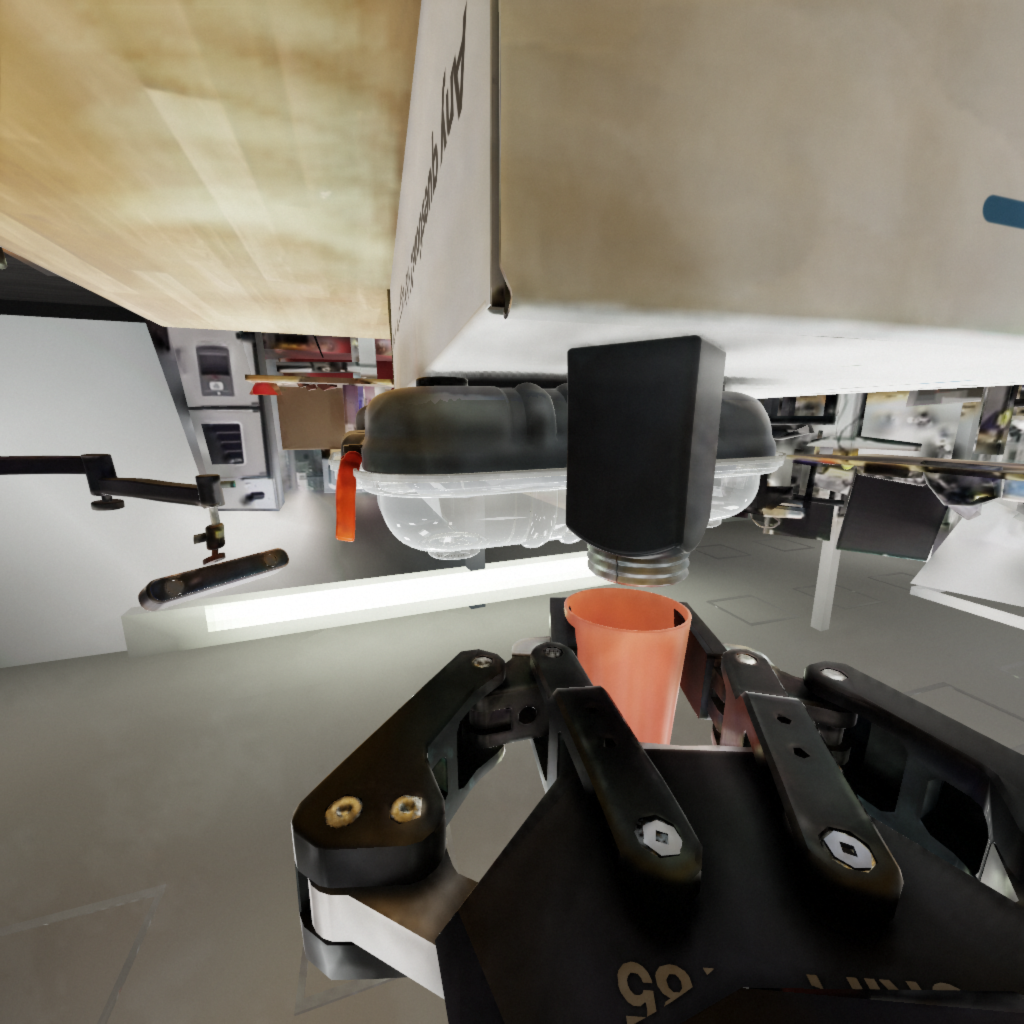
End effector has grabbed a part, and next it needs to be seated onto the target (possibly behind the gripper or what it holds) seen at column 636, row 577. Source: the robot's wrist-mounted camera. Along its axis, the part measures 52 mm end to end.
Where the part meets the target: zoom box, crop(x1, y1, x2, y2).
crop(520, 540, 750, 770)
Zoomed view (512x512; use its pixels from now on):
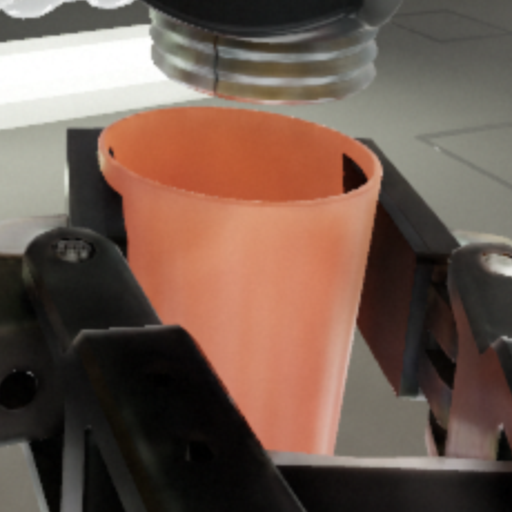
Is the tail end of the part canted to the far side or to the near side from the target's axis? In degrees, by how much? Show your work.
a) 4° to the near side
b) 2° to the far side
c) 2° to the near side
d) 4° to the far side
Leading end at (235, 145)
30 mm back along its center line: (228, 336)
If it were straight, that would be at (226, 327)
The difference has a component of 8.2 px to the near side
At about 3.77 px/mm, that's 8.2 / 3.77 = 2.2 mm
Its tail end leans asin(2.2 / 30) = 4° that way, so its leading end points to the far side
Answer: a
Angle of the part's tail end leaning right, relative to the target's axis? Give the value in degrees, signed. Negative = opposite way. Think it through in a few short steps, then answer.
Leading end at (235, 145)
30 mm back along its center line: (228, 336)
If it were straight, that would be at (226, 327)
The difference has a component of 3.1 px right
At about 6.81 px/mm, that's 3.1 / 6.81 = 0.5 mm
Its tail end leans asin(0.5 / 30) = 1° that way, so its leading end points left
Answer: 1
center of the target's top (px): (259, 84)
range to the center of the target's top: 14.6 cm
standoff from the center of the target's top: 10.7 mm
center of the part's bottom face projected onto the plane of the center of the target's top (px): (239, 76)
